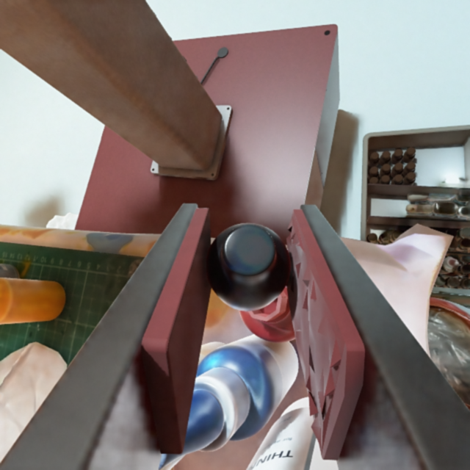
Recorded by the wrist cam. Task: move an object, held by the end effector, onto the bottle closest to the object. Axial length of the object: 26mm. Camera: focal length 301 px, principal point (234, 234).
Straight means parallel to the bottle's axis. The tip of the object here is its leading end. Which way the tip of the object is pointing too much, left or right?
It points too much to the left.

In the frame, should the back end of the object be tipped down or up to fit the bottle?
down

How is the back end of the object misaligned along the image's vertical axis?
Tilted up

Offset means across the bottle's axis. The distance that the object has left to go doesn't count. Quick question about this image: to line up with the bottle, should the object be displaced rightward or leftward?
It should be displaced leftward.

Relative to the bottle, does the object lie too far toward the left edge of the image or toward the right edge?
It lies too far toward the right edge.

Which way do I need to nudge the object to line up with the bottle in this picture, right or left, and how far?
Left, 5.4 mm

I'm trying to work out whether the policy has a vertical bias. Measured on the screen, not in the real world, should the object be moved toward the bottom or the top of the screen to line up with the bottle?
Bottom
